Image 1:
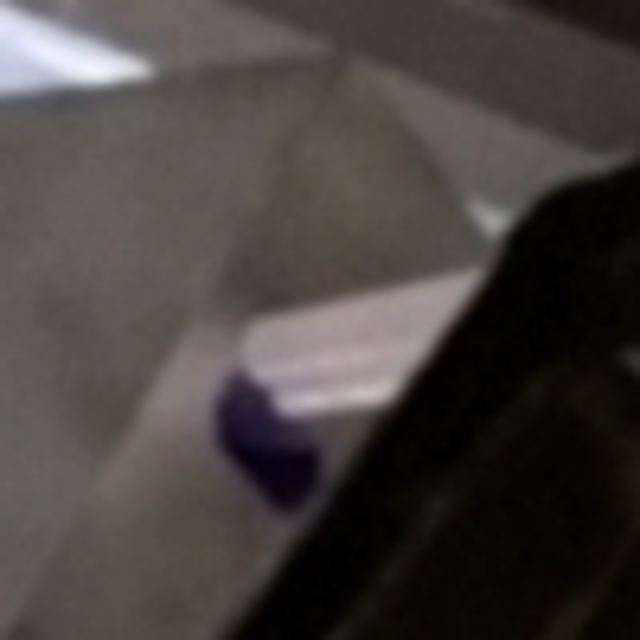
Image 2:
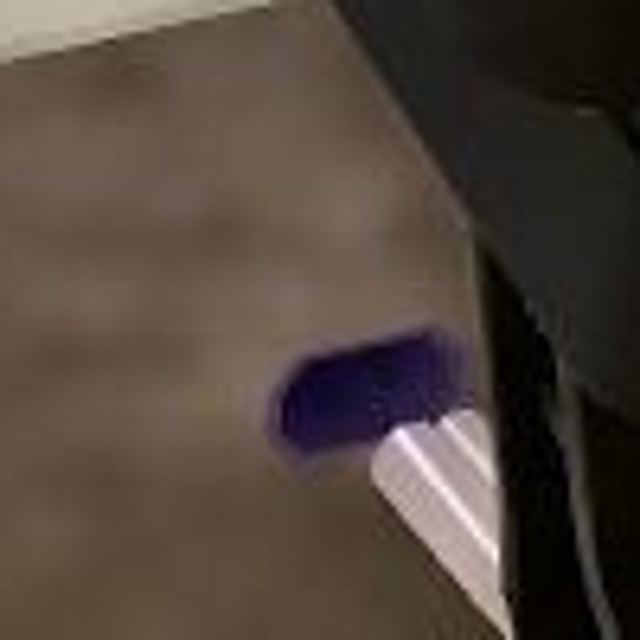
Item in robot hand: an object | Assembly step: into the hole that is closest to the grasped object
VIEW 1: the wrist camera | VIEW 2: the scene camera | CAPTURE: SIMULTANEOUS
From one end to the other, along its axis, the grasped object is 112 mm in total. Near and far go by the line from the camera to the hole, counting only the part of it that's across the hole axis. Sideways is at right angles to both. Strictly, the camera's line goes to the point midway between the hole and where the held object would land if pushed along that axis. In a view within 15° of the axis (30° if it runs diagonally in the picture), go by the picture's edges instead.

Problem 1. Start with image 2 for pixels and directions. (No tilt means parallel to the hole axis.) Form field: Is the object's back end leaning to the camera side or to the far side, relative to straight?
The back end leans 7° to the far side.

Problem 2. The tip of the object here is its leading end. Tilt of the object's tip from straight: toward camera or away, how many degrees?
Toward, 7°

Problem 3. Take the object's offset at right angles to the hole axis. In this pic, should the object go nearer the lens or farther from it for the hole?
Nearer

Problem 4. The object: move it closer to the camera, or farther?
Closer

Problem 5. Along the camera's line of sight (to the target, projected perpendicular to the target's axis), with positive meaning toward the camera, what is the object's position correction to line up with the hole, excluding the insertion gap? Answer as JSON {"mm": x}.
{"mm": 3.4}
